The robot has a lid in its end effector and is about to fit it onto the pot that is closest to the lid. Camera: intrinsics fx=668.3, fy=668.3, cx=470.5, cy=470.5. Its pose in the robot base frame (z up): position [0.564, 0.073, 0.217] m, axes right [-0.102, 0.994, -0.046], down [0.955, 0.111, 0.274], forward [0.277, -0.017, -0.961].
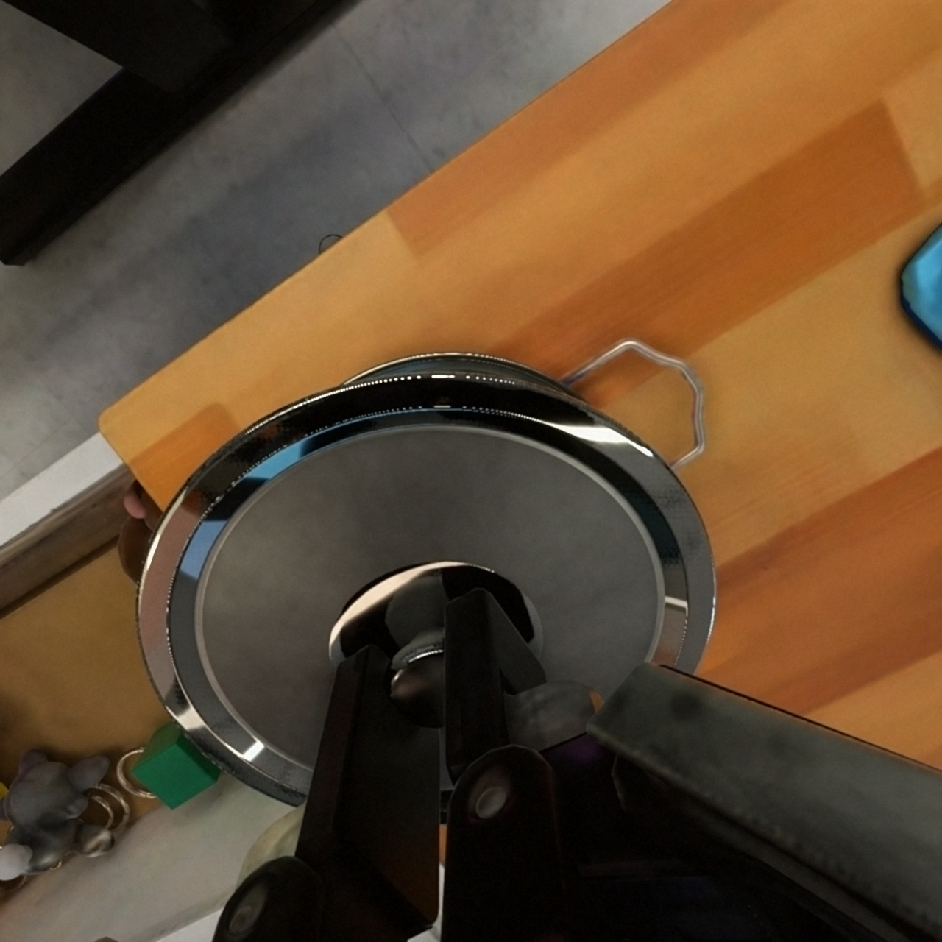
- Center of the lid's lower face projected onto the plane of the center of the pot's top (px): (456, 531)
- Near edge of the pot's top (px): (490, 353)

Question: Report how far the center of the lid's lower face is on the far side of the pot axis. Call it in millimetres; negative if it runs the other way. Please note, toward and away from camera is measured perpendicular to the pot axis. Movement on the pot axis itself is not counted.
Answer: -5.8

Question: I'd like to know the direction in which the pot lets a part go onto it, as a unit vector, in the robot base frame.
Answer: [0.00, 0.00, -1.00]

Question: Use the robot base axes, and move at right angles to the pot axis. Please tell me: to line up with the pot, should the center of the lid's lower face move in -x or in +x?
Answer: +x
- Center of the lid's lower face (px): (437, 633)
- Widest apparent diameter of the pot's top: 399 px
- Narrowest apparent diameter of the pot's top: 367 px
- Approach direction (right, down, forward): [0.05, -0.27, 0.96]
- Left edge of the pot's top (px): (257, 516)
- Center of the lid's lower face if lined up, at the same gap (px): (434, 662)

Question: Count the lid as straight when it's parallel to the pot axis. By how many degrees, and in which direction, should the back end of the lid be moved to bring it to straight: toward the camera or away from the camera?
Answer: 11°, toward the camera

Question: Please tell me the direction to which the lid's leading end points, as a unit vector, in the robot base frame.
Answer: [-0.19, -0.15, -0.97]
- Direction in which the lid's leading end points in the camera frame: [-0.09, -0.47, 0.88]
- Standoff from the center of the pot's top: 50.3 mm
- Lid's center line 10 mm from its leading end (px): (439, 674)

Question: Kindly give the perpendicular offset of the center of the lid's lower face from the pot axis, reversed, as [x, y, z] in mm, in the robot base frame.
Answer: [5.8, 0.0, 0.0]

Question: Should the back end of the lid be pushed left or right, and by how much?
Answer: Left, 10°

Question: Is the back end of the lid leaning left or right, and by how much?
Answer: Right, 10°
